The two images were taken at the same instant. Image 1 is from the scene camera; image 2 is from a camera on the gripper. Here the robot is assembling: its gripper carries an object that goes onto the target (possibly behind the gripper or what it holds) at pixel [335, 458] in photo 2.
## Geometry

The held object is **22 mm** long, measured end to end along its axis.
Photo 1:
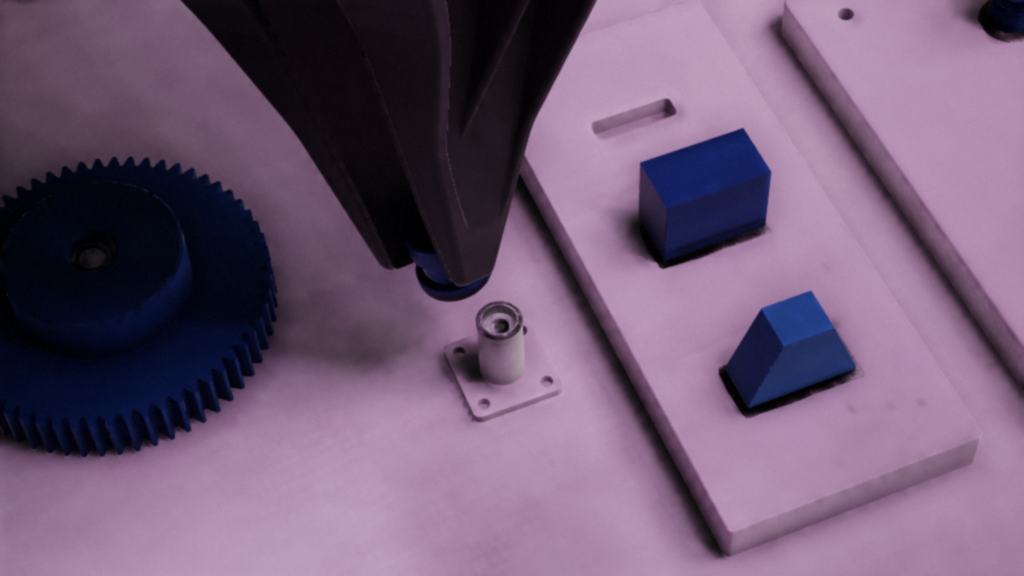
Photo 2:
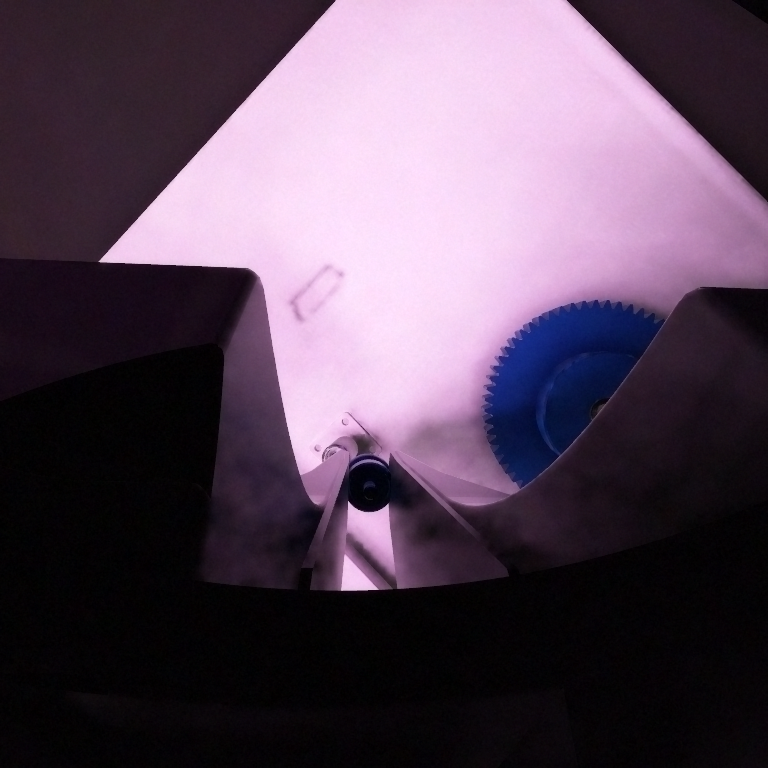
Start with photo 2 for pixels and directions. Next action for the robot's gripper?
Swing the object's back end 9.8° to the left and 4.7° toward the bottom of the picture, pivoting on its leading end. Shift the object 9.8 mm to the left and 4.3 mm toward the top of the picture. Then push it straight on.
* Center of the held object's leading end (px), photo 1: x=456, y=271
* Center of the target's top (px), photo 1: x=499, y=319
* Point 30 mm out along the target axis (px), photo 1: x=492, y=214
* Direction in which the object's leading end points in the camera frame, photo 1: [0.22, 0.57, 0.79]
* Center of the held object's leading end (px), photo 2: x=367, y=477
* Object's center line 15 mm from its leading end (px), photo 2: x=369, y=487
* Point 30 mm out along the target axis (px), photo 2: x=310, y=486
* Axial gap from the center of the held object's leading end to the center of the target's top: 4.2 mm
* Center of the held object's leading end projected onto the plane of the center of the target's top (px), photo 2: x=369, y=474
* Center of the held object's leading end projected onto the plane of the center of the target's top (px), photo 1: x=457, y=285
